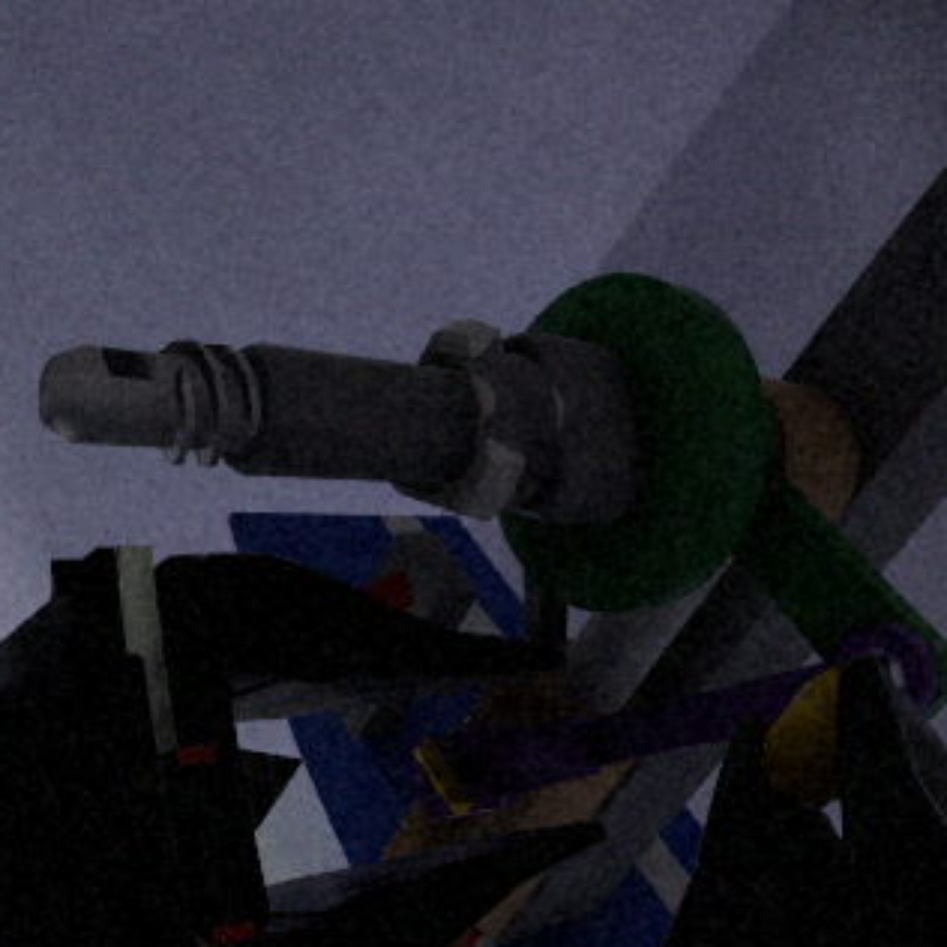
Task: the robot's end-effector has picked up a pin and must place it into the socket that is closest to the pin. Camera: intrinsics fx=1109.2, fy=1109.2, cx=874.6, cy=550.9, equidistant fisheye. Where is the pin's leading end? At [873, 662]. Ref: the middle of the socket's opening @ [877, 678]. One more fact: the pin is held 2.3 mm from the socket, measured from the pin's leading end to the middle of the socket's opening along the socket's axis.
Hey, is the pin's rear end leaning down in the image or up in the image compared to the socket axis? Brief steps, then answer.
Leading end at [873, 662]
30 mm back along its center line: [831, 727]
If it were straight, that would be at [776, 678]
The difference has a component of 58.2 px down in the image
At about 6.75 px/mm, that's 58.2 / 6.75 = 8.6 mm
Its rear end leans asin(8.6 / 30) = 17° that way, so its leading end points up in the image
So: down

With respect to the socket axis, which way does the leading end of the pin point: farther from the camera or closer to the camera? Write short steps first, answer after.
Leading end at [873, 662]
30 mm back along its center line: [831, 727]
If it were straight, that would be at [776, 678]
The difference has a component of 38.0 px closer to the camera
At about 5.68 px/mm, that's 38.0 / 5.68 = 6.7 mm
Its rear end leans asin(6.7 / 30) = 13° that way, so its leading end points farther from the camera
So: farther

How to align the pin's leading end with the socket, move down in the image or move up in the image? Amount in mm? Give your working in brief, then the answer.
Leading end at [873, 662], socket at [877, 678]
Gap along the axis ≈ 2.3 mm
Pushed straight in, it lands at [879, 661]
Its miss has a component of 16.3 px up in the image
Scale that way ≈ 5.74 px/mm
Offset = 16.3 / 5.74 = 2.8 mm
So: down, 2.8 mm

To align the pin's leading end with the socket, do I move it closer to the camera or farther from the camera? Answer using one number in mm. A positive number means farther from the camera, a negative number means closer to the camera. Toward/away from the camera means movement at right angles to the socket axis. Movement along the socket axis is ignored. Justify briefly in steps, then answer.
Leading end at [873, 662], socket at [877, 678]
Gap along the axis ≈ 2.3 mm
Pushed straight in, it lands at [879, 661]
Its miss has a component of 5.3 px closer to the camera
Scale that way ≈ 5.04 px/mm
Offset = 5.3 / 5.04 = 1.1 mm
So: 1.1

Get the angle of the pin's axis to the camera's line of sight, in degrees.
22°

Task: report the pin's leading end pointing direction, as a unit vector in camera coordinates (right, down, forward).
[0.20, -0.23, 0.95]
